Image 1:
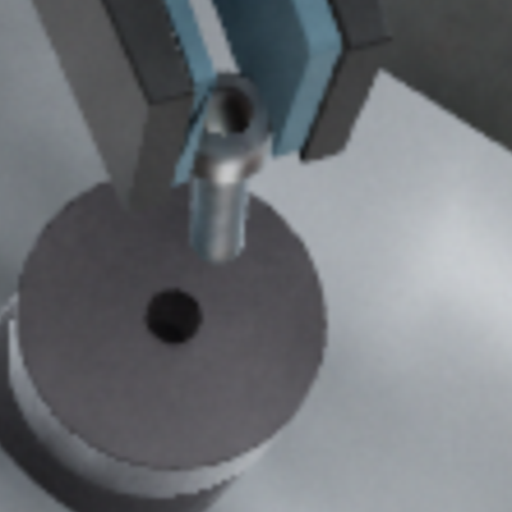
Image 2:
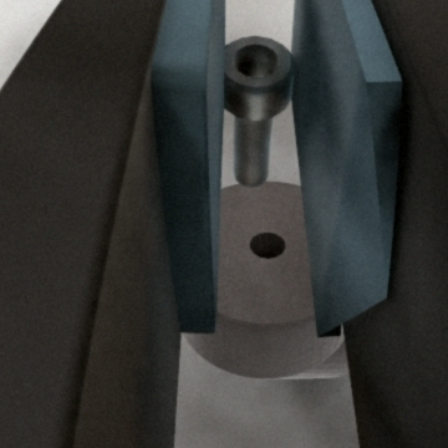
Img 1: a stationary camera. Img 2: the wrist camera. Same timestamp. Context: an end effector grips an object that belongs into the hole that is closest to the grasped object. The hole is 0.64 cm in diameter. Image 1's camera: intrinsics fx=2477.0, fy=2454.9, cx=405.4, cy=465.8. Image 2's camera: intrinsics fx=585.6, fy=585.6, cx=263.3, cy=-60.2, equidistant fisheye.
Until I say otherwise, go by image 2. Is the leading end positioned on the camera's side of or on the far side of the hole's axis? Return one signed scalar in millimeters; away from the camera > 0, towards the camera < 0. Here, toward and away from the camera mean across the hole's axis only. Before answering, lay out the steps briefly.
Image 2: leading end at (250, 173), hole at (267, 245)
Image 1: leading end at (216, 242), hole at (173, 316)
Let g be the gap along the axis, d the offset away from image 2's camera, and s the offset to the right in image 2
s ≈ -3.2 mm
In image 2 it looks 11.0 mm out along the axis: 0.64 g + 0.77 d + 0.02 s = 11.0
In image 1 it looks 9.1 mm out along the axis: 0.25 g - 0.74 d - 0.63 s = 9.1
Solving: g = 20.5 mm, d = -2.7 mm
Answer: -2.7

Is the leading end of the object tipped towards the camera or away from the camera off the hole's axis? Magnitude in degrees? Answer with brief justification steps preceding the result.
If it were straight, the object would be seen about 47° from end-on
It's seen about 32° from end-on
Its rear end leans 47 - 32 = 15° towards the camera, so its leading end points away from the camera
Answer: Away, 15 degrees
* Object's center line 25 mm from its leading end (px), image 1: (224, 115)
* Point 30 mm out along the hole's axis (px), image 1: (205, 249)
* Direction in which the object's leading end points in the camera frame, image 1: [-0.10, 0.40, 0.91]
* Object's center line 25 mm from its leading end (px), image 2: (255, 66)
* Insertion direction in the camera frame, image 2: [-0.03, 0.94, 0.35]
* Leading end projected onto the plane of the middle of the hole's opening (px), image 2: (249, 255)
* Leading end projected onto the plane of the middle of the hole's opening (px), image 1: (194, 288)
